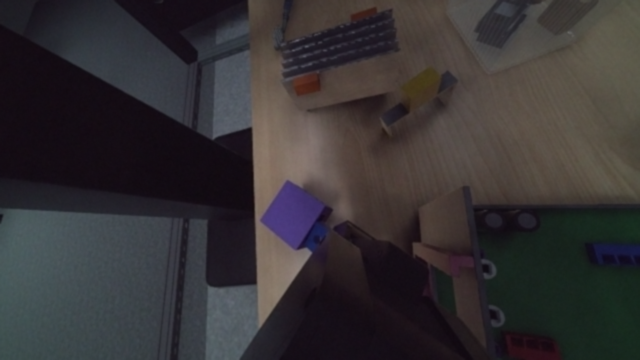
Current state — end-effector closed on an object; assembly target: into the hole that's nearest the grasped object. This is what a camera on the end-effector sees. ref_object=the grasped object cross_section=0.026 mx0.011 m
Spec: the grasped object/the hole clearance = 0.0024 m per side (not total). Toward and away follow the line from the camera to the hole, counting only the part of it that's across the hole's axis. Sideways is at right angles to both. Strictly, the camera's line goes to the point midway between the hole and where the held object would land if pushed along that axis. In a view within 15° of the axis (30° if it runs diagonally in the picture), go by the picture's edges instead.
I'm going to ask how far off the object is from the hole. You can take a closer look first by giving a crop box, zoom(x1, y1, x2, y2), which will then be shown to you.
zoom(270, 170, 370, 270)
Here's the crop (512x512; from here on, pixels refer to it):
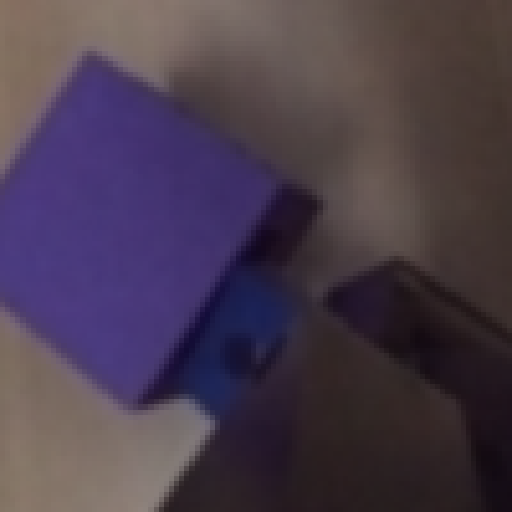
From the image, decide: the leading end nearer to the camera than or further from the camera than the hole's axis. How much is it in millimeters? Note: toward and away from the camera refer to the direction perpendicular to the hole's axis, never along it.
Hard to tell from this view: somewhere between 4 mm nearer and 13 mm further. A closer look or another angle would help.
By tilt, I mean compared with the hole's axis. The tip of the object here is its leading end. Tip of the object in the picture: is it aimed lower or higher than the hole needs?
higher
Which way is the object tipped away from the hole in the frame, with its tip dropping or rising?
rising
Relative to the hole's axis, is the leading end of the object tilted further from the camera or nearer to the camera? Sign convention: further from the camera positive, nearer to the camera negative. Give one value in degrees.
+14
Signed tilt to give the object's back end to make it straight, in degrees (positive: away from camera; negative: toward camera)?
+14°
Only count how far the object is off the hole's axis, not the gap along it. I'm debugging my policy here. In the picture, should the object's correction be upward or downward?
Upward
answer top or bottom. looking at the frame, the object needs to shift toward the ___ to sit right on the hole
top
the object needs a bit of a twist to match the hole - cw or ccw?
cw
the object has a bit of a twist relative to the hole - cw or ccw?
ccw
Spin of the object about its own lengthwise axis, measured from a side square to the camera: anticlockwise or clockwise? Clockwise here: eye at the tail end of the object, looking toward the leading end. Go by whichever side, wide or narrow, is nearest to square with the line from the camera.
Anticlockwise
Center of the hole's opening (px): (227, 300)
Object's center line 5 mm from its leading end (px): (242, 339)
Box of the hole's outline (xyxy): [166, 227, 283, 373]
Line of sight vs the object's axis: 63 degrees
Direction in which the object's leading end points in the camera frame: [-0.69, -0.44, 0.57]
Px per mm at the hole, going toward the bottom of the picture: 5.5
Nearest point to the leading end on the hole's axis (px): (236, 306)
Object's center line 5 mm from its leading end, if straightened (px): (245, 339)
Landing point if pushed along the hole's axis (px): (215, 316)
